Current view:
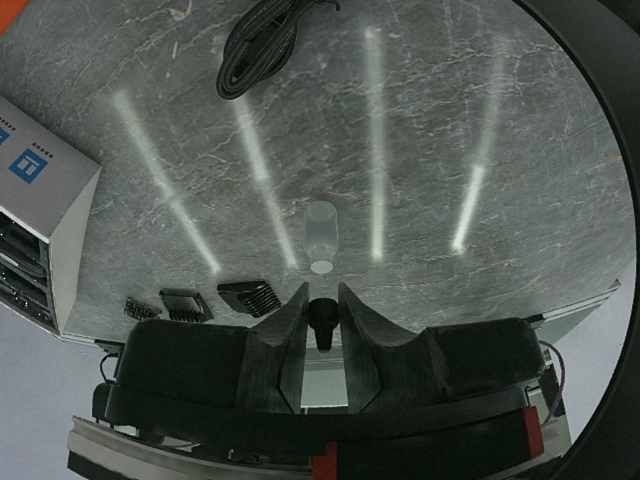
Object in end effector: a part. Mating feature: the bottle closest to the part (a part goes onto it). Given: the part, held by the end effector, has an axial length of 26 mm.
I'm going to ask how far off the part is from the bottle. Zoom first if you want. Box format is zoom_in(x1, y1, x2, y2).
zoom_in(260, 240, 420, 400)
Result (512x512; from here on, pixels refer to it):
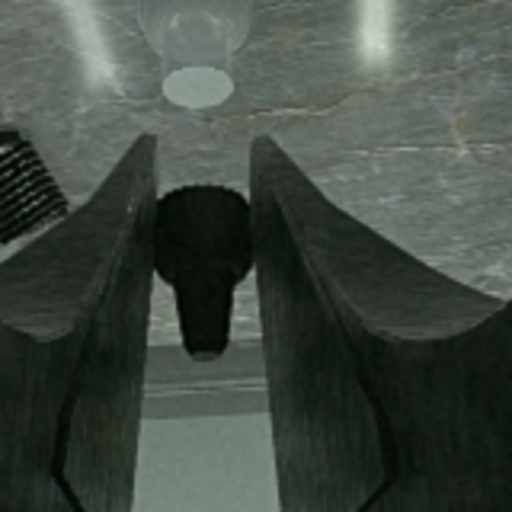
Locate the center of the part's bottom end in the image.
(202, 207)
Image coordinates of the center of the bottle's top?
(197, 87)
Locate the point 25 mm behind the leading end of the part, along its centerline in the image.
(205, 354)
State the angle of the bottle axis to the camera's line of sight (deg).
54.0°
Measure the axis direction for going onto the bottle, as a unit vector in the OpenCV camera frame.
[-0.01, -0.75, 0.66]
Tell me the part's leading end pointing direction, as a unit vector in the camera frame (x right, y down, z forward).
[-0.02, -0.75, 0.66]
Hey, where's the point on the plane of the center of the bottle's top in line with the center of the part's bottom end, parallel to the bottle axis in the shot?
(199, 113)
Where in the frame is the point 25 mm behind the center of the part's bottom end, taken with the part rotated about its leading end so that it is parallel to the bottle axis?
(205, 354)
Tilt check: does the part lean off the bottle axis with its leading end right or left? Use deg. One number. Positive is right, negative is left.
-0.1
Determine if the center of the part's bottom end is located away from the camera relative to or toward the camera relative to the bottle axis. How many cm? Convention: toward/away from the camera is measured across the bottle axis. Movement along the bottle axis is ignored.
away, 0.74 cm
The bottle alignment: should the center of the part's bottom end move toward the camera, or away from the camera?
toward
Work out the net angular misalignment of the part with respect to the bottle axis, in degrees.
0.2°
